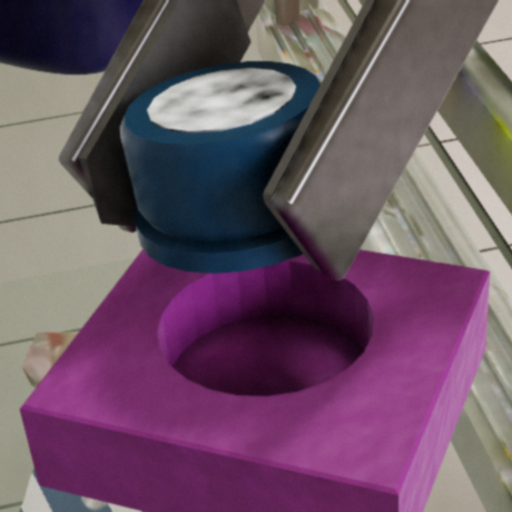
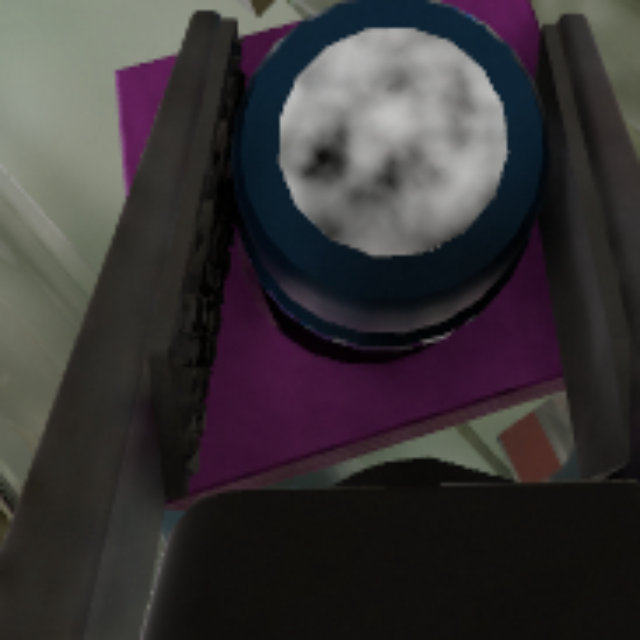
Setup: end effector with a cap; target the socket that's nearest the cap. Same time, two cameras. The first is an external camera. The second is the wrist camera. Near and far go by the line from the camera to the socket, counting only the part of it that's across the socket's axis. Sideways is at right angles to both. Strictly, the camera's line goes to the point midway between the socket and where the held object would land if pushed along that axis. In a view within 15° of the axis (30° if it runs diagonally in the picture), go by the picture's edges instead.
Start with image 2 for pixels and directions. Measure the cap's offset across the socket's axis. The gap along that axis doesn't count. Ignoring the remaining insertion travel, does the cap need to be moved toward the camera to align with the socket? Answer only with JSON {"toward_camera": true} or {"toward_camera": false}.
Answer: {"toward_camera": false}
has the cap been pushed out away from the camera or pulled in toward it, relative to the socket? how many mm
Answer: pulled in toward the camera, 4.1 mm
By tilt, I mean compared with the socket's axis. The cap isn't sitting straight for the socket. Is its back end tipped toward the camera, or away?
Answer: Toward
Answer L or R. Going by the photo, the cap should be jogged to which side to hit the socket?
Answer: L
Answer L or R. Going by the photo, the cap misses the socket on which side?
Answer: R
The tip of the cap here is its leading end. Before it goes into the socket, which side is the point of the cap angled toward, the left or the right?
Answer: It's angled toward the left.
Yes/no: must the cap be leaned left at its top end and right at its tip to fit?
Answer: yes
